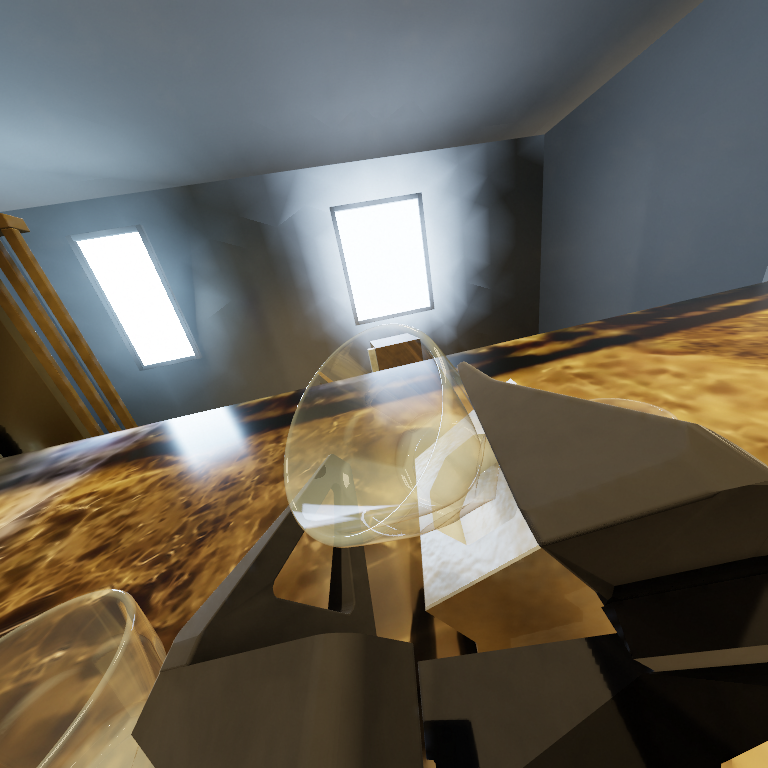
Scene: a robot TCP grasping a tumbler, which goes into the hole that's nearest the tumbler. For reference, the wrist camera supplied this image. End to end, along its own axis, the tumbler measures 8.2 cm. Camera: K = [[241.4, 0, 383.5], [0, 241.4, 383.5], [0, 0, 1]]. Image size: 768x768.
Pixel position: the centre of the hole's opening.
(471, 479)
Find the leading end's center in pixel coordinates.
(448, 460)
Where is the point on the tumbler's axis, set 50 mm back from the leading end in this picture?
(399, 437)
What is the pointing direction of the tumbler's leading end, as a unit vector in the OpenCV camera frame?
[0.62, 0.41, 0.67]
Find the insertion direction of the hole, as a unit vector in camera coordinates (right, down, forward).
[0.75, 0.63, 0.19]
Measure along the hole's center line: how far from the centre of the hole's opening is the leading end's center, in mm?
20.7 mm
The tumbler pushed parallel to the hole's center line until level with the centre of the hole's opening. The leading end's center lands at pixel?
(472, 479)
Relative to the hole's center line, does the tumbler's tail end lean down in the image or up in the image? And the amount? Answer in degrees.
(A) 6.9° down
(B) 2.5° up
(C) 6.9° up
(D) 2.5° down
A
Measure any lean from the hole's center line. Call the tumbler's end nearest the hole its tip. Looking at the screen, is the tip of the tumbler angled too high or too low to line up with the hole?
Too high
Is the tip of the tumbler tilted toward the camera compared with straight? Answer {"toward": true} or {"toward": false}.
{"toward": false}
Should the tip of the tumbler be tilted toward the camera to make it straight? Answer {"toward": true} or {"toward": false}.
{"toward": true}
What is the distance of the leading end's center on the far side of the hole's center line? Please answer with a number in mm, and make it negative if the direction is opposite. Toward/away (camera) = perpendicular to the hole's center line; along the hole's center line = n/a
-0.4
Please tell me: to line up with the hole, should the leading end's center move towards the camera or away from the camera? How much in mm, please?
Away, 0.4 mm
